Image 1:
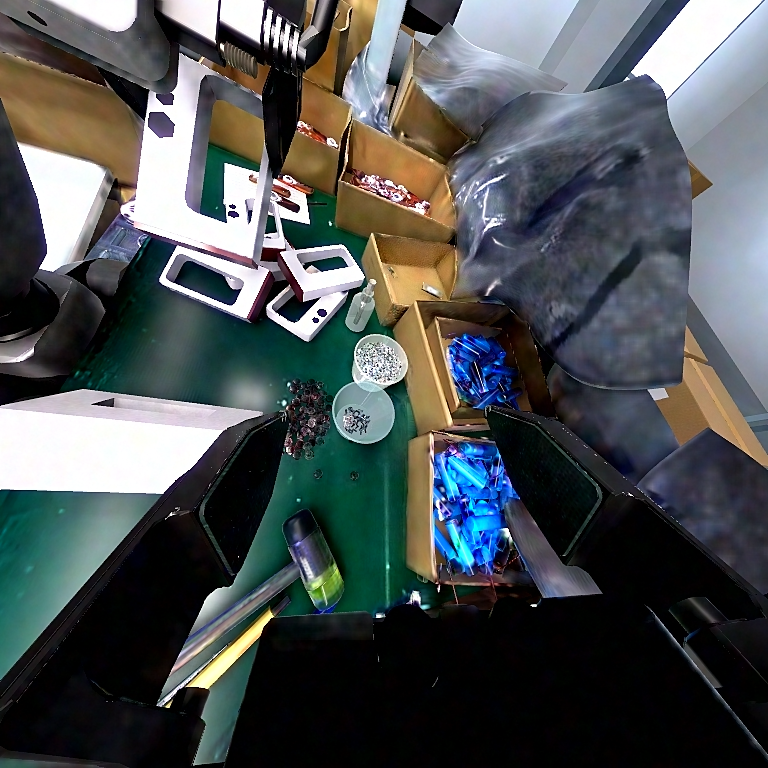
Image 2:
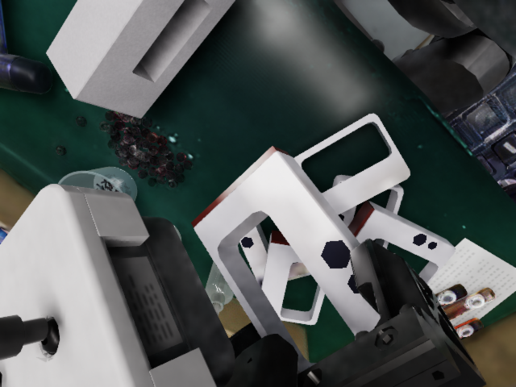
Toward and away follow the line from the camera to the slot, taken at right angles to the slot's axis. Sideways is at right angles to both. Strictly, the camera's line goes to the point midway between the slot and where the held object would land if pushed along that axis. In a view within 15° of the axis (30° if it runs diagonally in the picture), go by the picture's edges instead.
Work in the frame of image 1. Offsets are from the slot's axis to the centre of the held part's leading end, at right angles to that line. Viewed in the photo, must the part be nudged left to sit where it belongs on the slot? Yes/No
Yes

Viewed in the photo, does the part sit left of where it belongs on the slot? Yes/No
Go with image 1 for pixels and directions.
No

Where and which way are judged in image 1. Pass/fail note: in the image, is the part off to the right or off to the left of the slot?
Off to the right

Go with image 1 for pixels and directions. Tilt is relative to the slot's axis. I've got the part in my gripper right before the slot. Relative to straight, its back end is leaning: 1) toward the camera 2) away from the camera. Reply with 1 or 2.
1

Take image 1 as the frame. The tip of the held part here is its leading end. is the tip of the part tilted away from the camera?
yes

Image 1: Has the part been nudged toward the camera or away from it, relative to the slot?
Toward it

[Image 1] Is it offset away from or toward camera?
Toward

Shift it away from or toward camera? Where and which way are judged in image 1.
Away
